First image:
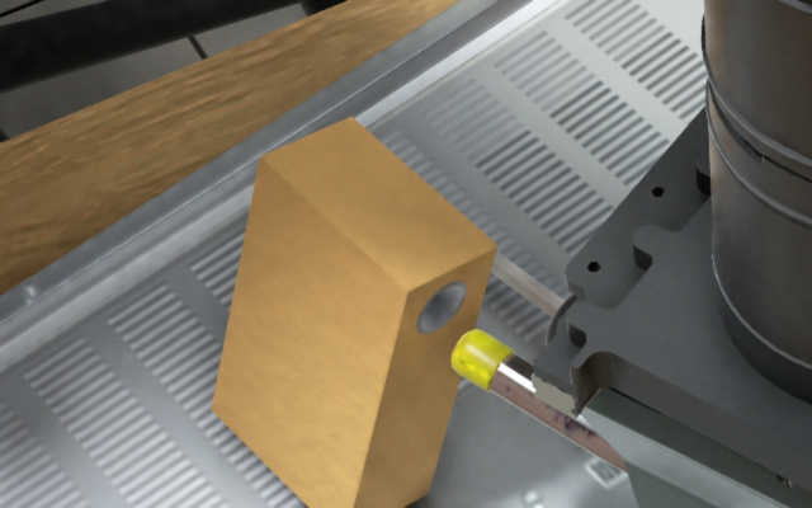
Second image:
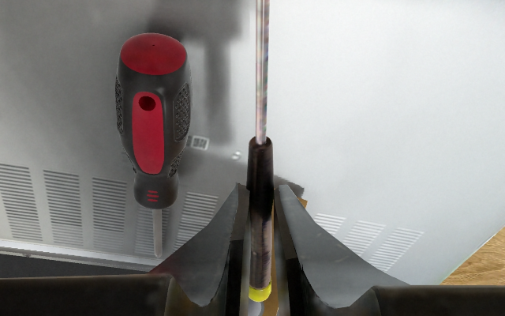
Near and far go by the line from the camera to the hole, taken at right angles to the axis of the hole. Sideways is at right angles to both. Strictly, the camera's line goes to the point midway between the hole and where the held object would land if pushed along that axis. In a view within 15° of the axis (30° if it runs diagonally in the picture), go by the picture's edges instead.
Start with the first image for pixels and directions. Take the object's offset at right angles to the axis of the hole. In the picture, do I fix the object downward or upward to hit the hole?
Fix it upward in the picture.
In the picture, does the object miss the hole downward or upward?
It misses downward in the picture.
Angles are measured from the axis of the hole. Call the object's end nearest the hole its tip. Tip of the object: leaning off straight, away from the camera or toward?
Toward
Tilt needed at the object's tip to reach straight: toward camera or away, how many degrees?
Away, 6.5°
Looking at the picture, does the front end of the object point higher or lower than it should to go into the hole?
lower
